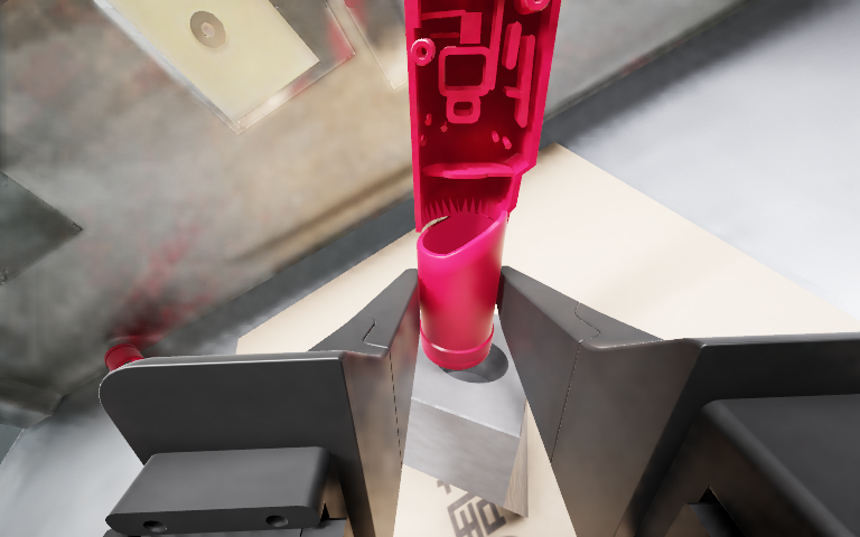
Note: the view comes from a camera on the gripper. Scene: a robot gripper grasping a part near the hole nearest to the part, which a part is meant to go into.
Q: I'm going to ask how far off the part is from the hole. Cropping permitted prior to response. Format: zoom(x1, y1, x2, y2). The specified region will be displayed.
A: zoom(270, 80, 620, 430)
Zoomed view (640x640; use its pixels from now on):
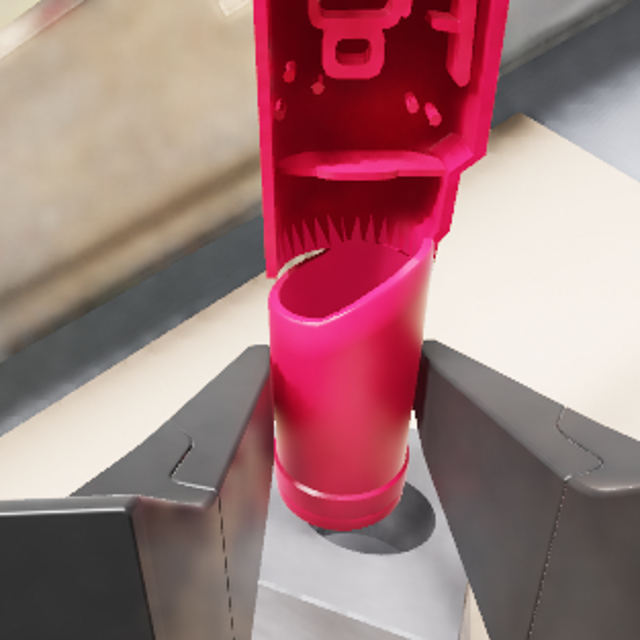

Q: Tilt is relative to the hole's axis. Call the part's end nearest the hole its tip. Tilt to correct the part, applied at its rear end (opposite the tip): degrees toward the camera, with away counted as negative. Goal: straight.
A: -14.3°

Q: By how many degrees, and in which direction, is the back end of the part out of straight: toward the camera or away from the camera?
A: 14.3°, toward the camera

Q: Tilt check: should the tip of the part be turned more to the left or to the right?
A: left

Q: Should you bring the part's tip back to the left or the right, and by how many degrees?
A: The left, 2.9°

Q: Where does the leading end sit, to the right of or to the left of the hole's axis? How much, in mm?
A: left, 6.5 mm

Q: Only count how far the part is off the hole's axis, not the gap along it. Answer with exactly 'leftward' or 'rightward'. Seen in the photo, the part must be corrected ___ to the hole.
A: rightward
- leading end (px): [339, 480]
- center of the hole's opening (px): [367, 507]
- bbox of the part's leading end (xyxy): [276, 435, 403, 532]
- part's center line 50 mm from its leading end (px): [347, 265]
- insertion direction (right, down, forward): [-0.08, 0.92, 0.38]
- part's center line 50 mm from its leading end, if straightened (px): [369, 241]
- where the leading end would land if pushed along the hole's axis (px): [336, 504]
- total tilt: 14.5°
